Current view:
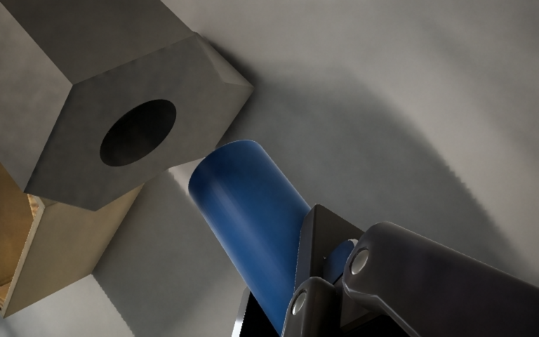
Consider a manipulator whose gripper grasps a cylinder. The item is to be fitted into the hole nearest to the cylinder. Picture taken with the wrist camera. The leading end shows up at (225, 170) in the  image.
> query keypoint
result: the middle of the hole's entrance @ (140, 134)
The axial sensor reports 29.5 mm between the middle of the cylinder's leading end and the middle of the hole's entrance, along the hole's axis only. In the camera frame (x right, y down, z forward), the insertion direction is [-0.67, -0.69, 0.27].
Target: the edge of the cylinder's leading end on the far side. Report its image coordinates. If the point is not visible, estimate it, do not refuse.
(237, 187)

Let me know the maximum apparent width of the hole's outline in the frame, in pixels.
91 px

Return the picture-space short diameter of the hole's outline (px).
46 px

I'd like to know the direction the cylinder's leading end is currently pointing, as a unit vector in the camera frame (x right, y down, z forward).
[-0.54, -0.69, 0.48]

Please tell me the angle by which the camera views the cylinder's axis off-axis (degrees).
58°

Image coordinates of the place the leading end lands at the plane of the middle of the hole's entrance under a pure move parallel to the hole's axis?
(171, 112)

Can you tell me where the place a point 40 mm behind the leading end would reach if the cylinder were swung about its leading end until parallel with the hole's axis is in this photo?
(308, 259)

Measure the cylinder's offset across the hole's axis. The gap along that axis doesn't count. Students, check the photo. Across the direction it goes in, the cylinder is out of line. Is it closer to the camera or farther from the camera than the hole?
Farther

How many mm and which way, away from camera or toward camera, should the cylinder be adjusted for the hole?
3.1 mm toward the camera.

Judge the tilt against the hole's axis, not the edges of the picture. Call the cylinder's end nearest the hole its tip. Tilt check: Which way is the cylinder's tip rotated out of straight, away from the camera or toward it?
The tip is rotated 12° away from the camera.

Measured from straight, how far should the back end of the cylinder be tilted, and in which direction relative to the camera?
12°, away from the camera

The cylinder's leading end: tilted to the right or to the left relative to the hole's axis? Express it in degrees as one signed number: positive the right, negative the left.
+7

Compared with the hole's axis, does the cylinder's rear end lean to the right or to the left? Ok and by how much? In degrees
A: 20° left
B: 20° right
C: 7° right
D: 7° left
D

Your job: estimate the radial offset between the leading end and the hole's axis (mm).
13.3 mm

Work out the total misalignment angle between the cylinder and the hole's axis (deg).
14°
